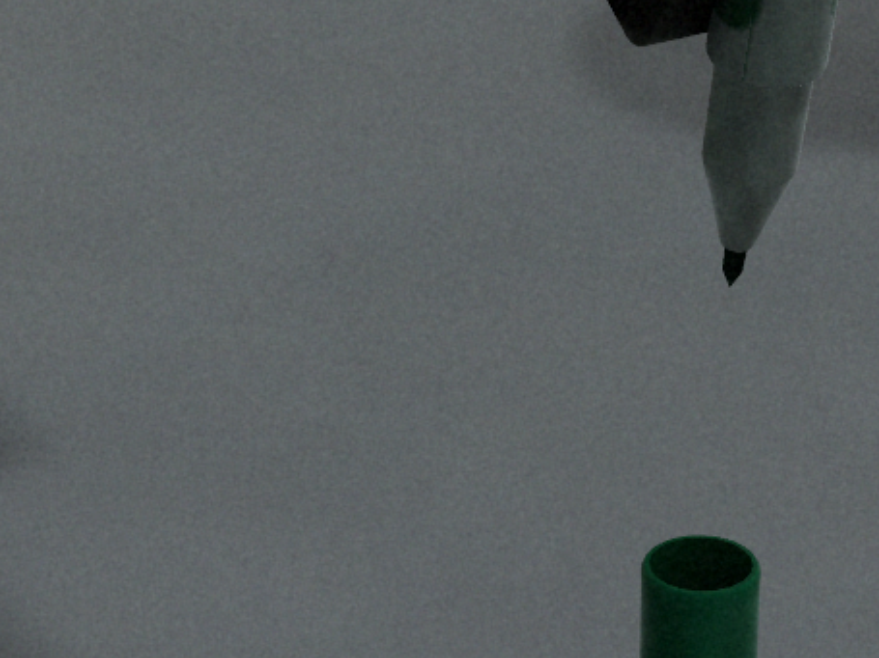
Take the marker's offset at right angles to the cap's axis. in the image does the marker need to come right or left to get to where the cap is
left
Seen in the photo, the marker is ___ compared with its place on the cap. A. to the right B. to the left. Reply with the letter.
A
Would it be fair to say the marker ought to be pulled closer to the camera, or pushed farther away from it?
pulled
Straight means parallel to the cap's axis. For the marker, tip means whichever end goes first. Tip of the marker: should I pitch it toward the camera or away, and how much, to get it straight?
Toward, 11°
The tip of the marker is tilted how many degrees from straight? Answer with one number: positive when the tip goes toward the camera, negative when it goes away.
-11°
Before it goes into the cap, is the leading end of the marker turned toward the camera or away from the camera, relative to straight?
away
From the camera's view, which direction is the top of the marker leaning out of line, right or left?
Right
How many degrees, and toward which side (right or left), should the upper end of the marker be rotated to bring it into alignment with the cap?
6° to the left
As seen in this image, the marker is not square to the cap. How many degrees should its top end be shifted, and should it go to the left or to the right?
6 degrees, to the left
